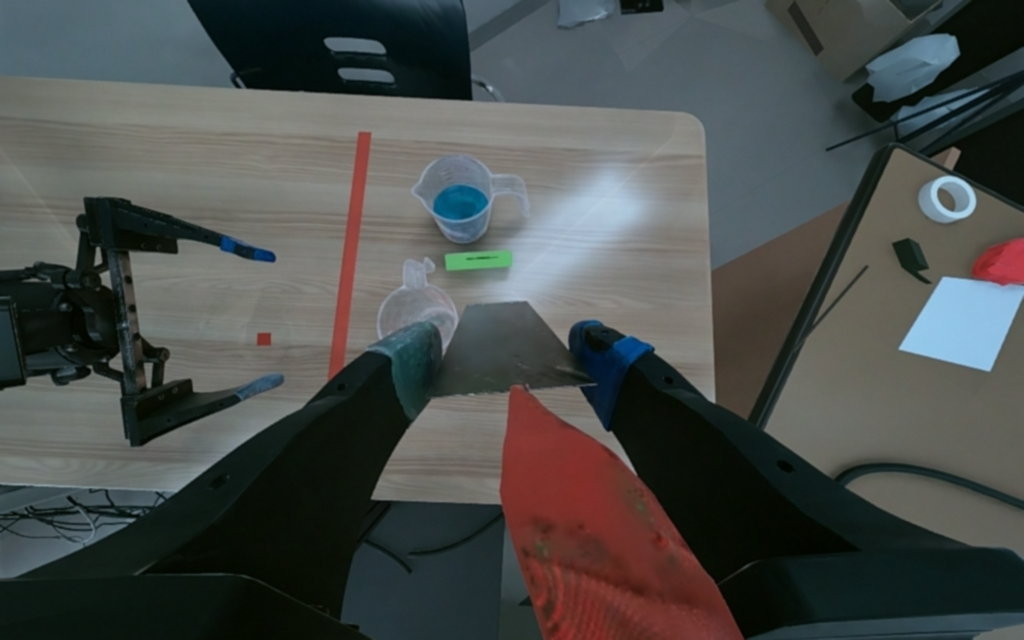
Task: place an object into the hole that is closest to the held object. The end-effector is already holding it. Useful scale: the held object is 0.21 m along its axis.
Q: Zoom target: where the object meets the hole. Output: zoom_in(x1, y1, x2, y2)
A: zoom_in(410, 210, 640, 440)
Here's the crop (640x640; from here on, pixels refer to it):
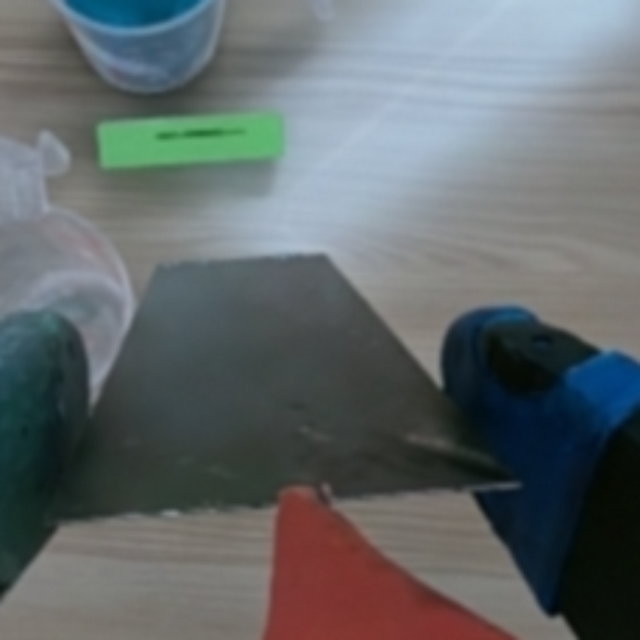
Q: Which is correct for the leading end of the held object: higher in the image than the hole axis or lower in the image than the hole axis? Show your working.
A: Leading end at [240, 259], hole at [202, 133]
Gap along the axis ≈ 216.1 mm
Pushed straight in, it lands at [214, 163]
Its miss has a component of 30.5 px down in the image
Scale that way ≈ 2.06 px/mm
Offset = 30.5 / 2.06 = 14.8 mm
Answer: lower
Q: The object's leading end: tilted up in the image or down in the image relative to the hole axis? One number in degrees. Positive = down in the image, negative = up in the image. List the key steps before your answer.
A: Leading end at [240, 259]
50 mm back along its center line: [253, 294]
If it were straight, that would be at [255, 312]
The difference has a component of 18.5 px up in the image
At about 4.72 px/mm, that's 18.5 / 4.72 = 3.9 mm
Its tail end leans asin(3.9 / 50) = 4° that way, so its leading end points down in the image
Answer: 4
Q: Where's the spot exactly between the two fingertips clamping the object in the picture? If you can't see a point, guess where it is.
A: [265, 305]
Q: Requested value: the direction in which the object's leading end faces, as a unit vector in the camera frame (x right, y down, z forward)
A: [-0.10, -0.19, 0.98]
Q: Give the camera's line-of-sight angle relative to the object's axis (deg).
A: 9°
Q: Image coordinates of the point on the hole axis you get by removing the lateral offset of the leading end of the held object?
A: [217, 202]
